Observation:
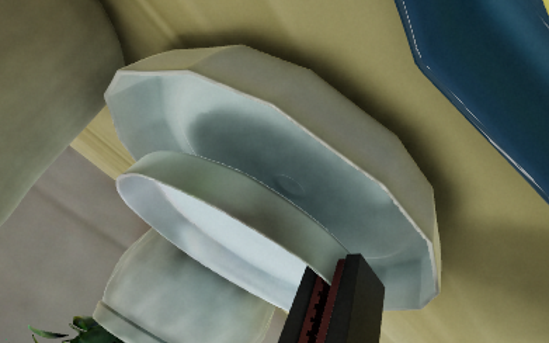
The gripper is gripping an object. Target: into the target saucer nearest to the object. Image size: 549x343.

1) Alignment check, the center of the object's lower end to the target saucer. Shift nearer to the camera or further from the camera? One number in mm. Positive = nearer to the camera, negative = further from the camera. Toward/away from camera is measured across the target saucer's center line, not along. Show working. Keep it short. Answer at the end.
Leading end at (258, 232), target saucer at (266, 222)
Gap along the axis ≈ 1.6 mm
Pushed straight in, it lands at (259, 229)
Its miss has a component of 9.1 px further from the camera
Scale that way ≈ 0.76 px/mm
Offset = 9.1 / 0.76 = 12.0 mm
Answer: 12.0
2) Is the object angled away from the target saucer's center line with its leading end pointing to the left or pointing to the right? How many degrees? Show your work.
Leading end at (258, 232)
10 mm back along its center line: (245, 251)
If it were straight, that would be at (245, 251)
The difference has a component of 0.5 px to the right
At about 2.41 px/mm, that's 0.5 / 2.41 = 0.2 mm
Its tail end leans asin(0.2 / 10) = 1° that way, so its leading end points to the left
Answer: left, 1°
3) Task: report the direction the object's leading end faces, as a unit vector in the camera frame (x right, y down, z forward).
[0.46, -0.81, 0.35]
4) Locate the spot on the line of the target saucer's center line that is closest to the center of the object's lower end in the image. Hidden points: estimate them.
(263, 225)
